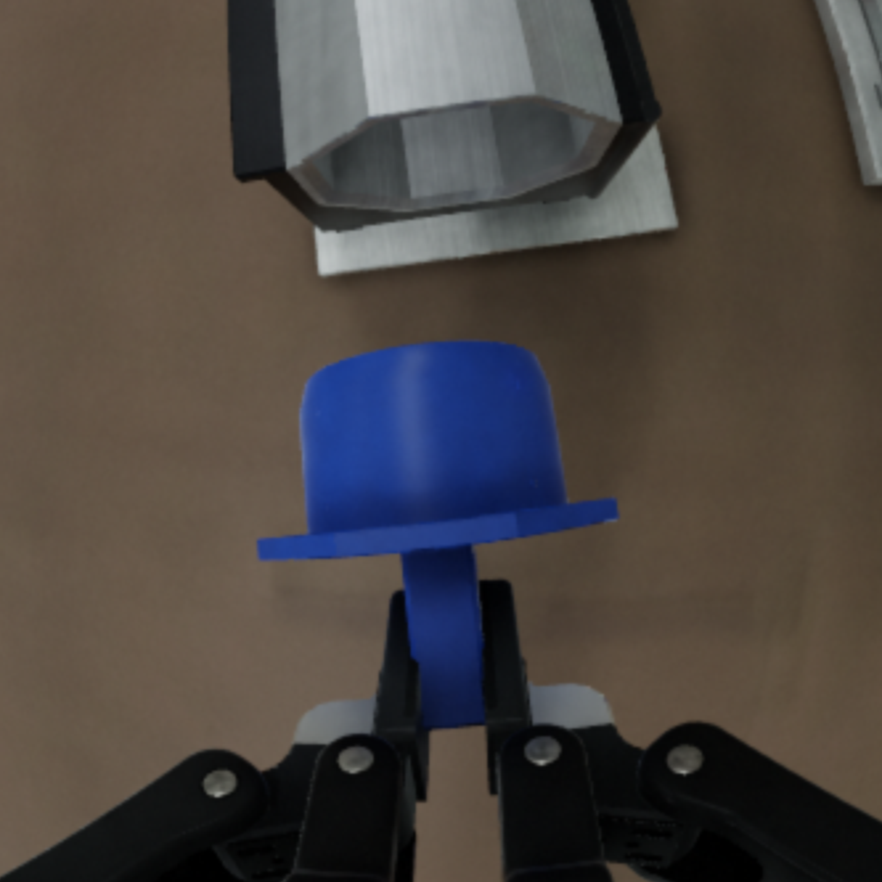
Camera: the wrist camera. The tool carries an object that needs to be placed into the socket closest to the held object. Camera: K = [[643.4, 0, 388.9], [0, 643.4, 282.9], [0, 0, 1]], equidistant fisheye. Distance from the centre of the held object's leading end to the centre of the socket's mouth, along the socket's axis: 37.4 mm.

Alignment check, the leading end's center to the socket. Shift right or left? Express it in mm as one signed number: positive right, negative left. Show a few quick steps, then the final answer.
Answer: Leading end at [421, 377], socket at [456, 166]
Gap along the axis ≈ 37.4 mm
Pushed straight in, it lands at [398, 193]
Its miss has a component of 61.1 px left
Scale that way ≈ 5.15 px/mm
Offset = 61.1 / 5.15 = 11.9 mm
So: 11.9

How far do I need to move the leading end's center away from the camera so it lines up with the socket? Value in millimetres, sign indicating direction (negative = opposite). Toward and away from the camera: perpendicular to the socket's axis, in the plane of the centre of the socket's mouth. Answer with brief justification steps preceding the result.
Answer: Leading end at [421, 377], socket at [456, 166]
Gap along the axis ≈ 37.4 mm
Pushed straight in, it lands at [398, 193]
Its miss has a component of 18.7 px away from the camera
Scale that way ≈ 1.46 px/mm
Offset = 18.7 / 1.46 = 12.8 mm
So: -12.8

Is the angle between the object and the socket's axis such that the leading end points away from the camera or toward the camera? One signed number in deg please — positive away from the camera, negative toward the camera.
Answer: 15

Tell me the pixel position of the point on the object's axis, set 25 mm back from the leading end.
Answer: [436, 504]

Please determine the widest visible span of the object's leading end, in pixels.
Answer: 236

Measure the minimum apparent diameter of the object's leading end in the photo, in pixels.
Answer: 60

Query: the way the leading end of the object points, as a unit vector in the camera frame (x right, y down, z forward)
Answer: [-0.10, -0.91, 0.39]

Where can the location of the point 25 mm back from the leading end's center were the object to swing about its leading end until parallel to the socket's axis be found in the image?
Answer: [436, 501]
